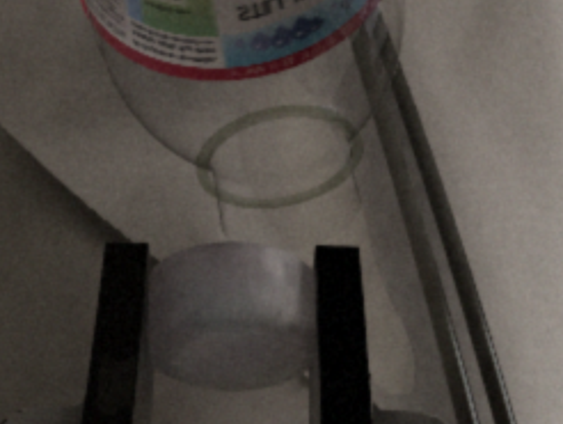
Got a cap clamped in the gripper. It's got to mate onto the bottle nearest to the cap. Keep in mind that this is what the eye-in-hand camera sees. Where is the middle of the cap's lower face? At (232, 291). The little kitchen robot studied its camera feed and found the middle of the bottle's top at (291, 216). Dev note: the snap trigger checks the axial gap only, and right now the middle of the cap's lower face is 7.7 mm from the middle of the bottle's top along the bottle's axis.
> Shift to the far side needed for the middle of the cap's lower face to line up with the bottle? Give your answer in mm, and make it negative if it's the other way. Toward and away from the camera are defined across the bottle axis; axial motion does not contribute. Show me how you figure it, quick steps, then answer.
Leading end at (232, 291), bottle at (291, 216)
Gap along the axis ≈ 7.7 mm
Pushed straight on, it lands at (226, 249)
Its miss has a component of 21.4 px to the far side
Scale that way ≈ 3.14 px/mm
Offset = 21.4 / 3.14 = 6.8 mm
=> -6.8

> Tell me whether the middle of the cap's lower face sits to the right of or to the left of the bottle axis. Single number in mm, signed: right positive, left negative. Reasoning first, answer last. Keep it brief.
Leading end at (232, 291), bottle at (291, 216)
Gap along the axis ≈ 7.7 mm
Pushed straight on, it lands at (226, 249)
Its miss has a component of 70.3 px left
Scale that way ≈ 6.24 px/mm
Offset = 70.3 / 6.24 = 11.3 mm
=> -11.3

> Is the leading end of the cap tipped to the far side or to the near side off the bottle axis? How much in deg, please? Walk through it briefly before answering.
Leading end at (232, 291)
10 mm back along its center line: (231, 346)
If it were straight, that would be at (241, 348)
The difference has a component of 2.6 px to the near side
At about 2.52 px/mm, that's 2.6 / 2.52 = 1.0 mm
Its back end leans asin(1.0 / 10) = 6° that way, so its leading end points to the far side
=> 6° to the far side

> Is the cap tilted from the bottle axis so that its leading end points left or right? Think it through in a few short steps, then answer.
Leading end at (232, 291)
10 mm back along its center line: (231, 346)
If it were straight, that would be at (241, 348)
The difference has a component of 8.5 px left
At about 6.5 px/mm, that's 8.5 / 6.5 = 1.3 mm
Its back end leans asin(1.3 / 10) = 7° that way, so its leading end points right
=> right
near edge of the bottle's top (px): (287, 176)
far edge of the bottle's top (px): (295, 250)
